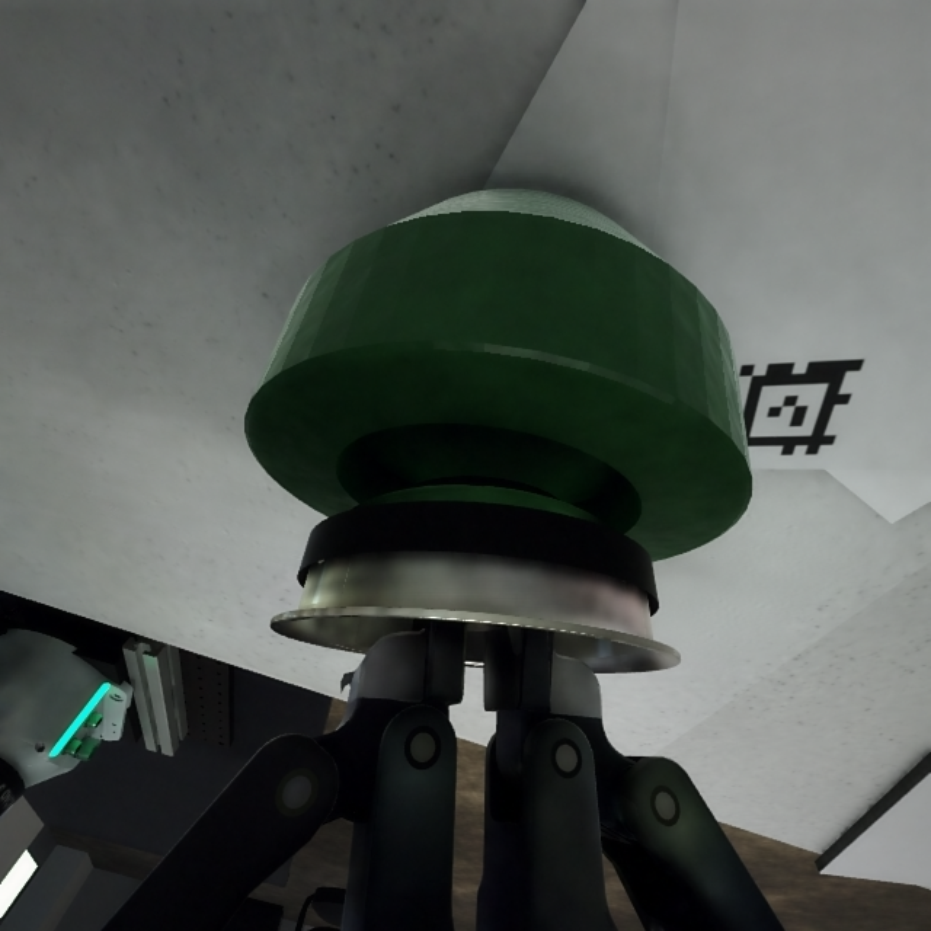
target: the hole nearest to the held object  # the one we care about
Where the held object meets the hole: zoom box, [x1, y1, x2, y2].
[210, 190, 770, 750]
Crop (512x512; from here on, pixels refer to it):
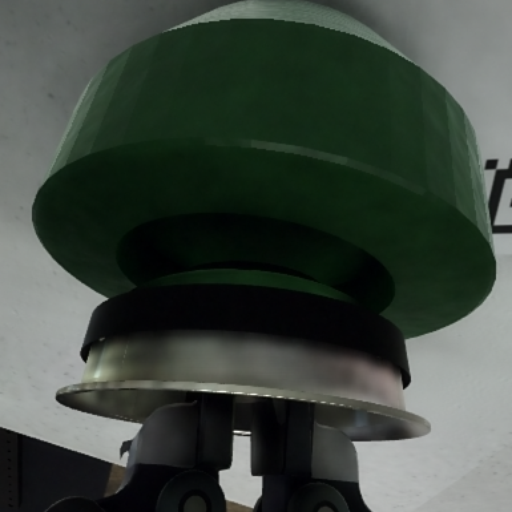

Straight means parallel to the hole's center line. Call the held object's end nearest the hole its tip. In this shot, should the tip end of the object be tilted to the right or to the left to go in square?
It should be tilted to the right.

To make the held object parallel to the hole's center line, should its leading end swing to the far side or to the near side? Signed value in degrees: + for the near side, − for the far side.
1

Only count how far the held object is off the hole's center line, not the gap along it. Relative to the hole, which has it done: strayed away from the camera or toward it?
toward

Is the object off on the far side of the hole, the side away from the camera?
No

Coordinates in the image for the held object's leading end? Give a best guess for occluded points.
(247, 296)

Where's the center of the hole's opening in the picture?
(250, 287)

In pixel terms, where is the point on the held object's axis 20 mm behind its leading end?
(242, 372)

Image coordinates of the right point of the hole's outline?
(386, 308)

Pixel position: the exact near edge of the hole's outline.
(261, 216)

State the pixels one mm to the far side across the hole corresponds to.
1.3

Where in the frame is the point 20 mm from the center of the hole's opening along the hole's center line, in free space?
(240, 356)

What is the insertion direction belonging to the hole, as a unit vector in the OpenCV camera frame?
[0.16, -0.88, 0.45]

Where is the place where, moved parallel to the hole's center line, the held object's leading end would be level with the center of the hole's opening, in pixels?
(250, 279)

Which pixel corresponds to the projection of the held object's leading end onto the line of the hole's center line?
(248, 303)

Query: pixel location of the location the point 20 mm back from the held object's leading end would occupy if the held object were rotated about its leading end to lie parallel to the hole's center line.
(236, 371)

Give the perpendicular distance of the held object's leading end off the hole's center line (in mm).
6 mm
